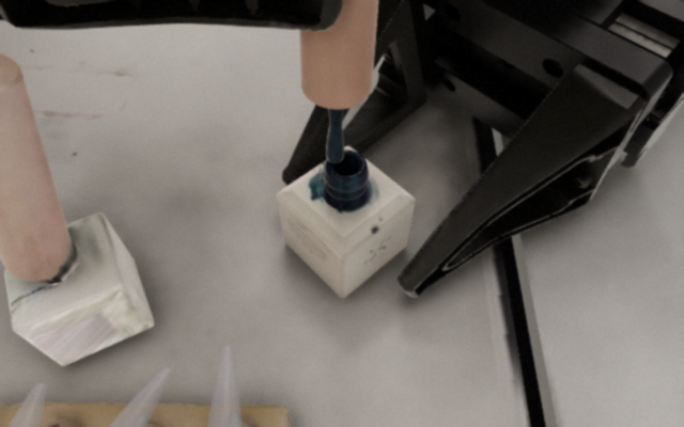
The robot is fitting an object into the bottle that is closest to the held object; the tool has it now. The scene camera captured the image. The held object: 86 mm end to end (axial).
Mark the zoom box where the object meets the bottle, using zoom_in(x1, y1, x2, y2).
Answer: zoom_in(260, 80, 400, 220)
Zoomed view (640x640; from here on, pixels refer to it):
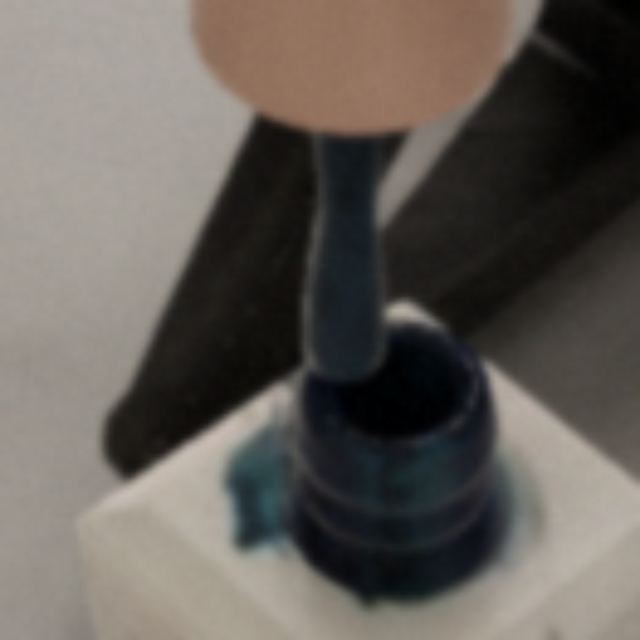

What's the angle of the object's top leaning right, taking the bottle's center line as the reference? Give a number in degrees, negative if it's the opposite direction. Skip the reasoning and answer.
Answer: 1
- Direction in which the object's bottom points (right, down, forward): [-0.03, 0.57, 0.82]
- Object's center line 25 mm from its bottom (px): (352, 24)

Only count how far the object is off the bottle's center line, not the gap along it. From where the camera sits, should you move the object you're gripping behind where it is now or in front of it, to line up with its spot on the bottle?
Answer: Behind

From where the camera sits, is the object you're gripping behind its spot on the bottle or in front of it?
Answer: In front
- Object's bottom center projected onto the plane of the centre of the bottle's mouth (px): (344, 412)

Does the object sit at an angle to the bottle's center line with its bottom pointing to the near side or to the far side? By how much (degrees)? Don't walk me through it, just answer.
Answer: Far side, 1°

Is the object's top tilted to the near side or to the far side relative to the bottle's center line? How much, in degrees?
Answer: Near side, 1°
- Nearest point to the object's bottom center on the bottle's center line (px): (396, 335)
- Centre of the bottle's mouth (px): (396, 383)
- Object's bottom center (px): (343, 365)
